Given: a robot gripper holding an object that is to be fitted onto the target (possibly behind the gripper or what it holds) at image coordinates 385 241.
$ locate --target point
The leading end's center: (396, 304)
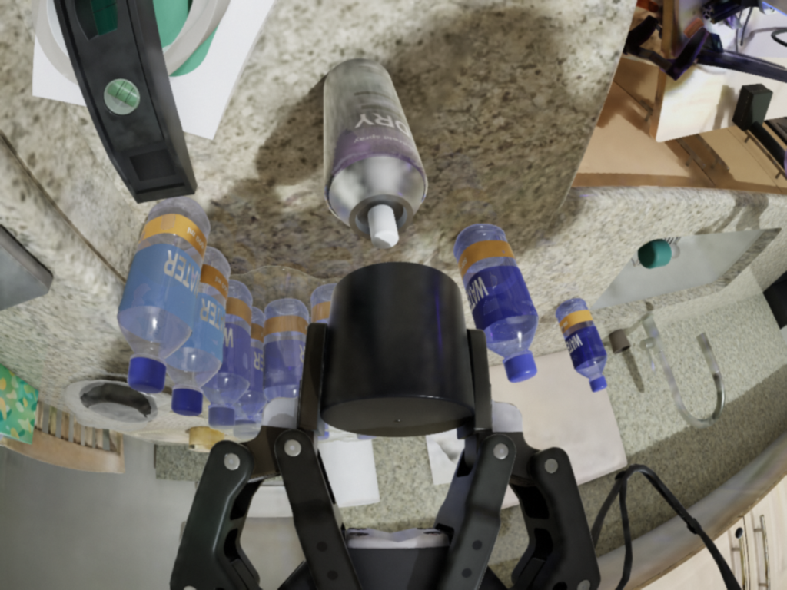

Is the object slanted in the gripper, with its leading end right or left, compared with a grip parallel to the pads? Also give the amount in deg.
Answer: 0°
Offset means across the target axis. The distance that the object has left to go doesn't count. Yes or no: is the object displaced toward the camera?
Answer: No
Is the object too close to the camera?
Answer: No.
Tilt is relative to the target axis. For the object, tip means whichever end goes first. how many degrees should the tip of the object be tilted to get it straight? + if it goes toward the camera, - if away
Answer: +5°
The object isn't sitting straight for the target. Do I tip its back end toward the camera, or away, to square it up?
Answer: Away
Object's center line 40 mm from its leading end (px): (397, 402)
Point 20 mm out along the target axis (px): (392, 279)
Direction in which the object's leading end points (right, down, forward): [0.00, -0.81, 0.58]
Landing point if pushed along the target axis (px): (386, 245)
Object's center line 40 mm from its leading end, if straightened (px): (414, 403)
